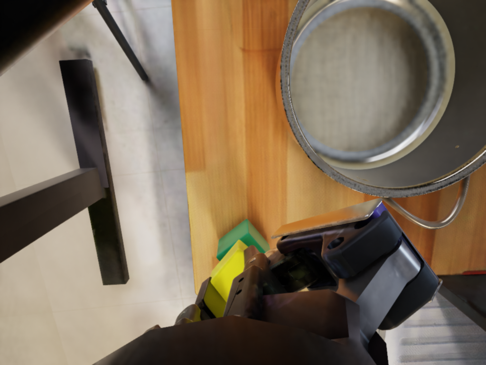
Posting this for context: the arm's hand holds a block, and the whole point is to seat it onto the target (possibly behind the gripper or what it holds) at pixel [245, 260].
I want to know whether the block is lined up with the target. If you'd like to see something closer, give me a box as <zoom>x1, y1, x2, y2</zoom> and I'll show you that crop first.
<zoom>190, 200, 300, 310</zoom>
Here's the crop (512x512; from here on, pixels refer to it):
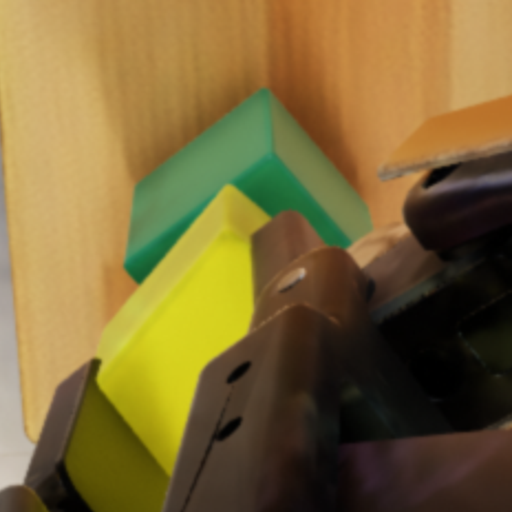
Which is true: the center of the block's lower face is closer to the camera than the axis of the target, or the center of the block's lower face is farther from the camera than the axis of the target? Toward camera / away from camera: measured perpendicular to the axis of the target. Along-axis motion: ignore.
Farther
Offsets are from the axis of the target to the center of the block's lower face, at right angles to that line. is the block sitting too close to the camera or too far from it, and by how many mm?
too far from the camera, 4 mm
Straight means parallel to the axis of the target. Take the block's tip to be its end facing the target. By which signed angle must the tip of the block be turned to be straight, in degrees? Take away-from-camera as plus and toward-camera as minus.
-13°
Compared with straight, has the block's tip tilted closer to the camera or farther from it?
Farther from the camera.
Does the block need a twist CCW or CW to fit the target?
It needs an 11° twist CW.
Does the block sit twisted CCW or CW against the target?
It sits twisted 11° CCW.
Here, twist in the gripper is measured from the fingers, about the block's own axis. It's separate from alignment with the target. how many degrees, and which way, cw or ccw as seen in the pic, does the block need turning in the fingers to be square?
12° cw
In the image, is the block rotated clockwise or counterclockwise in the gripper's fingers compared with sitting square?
counterclockwise
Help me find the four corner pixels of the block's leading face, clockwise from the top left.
[228, 179], [379, 307], [251, 458], [100, 330]
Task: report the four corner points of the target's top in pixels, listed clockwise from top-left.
[121, 268], [272, 153], [391, 292], [242, 401]
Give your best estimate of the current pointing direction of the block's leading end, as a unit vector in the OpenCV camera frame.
[0.00, -0.01, 1.00]
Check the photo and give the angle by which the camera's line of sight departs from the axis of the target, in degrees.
28 deg
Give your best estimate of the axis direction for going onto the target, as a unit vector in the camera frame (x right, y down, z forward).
[-0.02, -0.23, 0.97]
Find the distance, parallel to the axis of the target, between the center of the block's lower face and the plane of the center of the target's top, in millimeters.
4 mm
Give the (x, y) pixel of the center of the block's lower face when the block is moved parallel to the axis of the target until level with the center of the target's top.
[239, 304]
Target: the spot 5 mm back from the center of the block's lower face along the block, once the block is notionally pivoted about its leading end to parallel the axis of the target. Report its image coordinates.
[240, 337]
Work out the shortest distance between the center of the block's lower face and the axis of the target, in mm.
5 mm
